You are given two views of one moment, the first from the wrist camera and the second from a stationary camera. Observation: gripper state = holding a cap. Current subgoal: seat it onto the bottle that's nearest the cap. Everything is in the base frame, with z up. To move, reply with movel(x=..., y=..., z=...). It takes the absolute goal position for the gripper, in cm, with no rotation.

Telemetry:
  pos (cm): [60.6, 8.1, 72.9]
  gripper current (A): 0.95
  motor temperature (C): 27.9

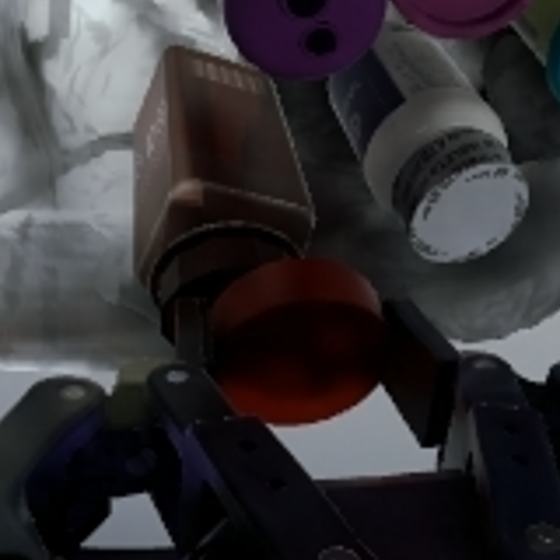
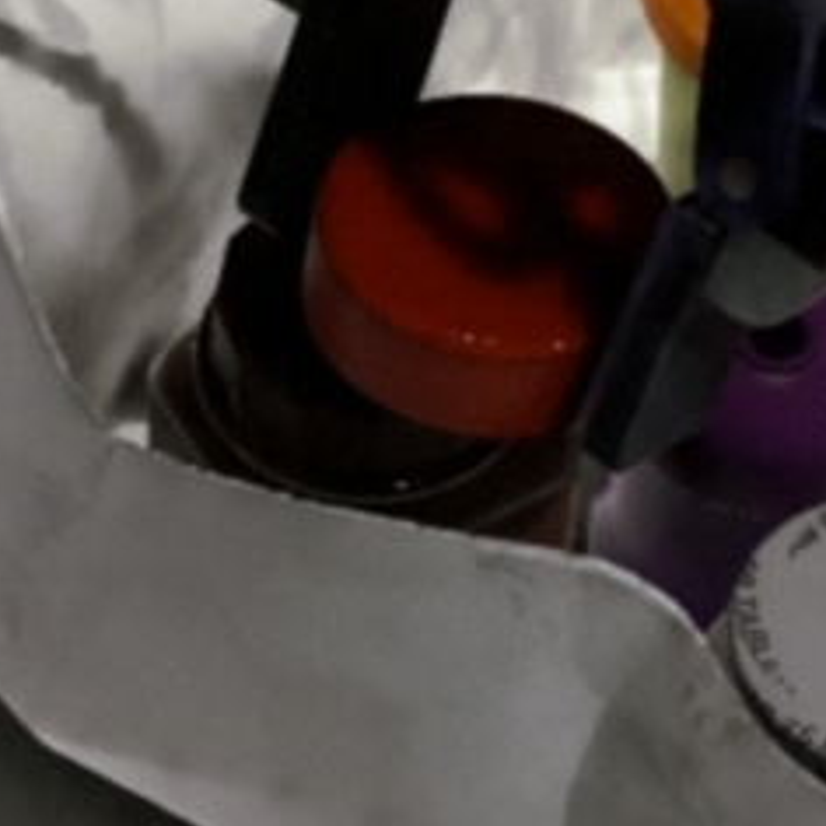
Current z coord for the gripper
72.9
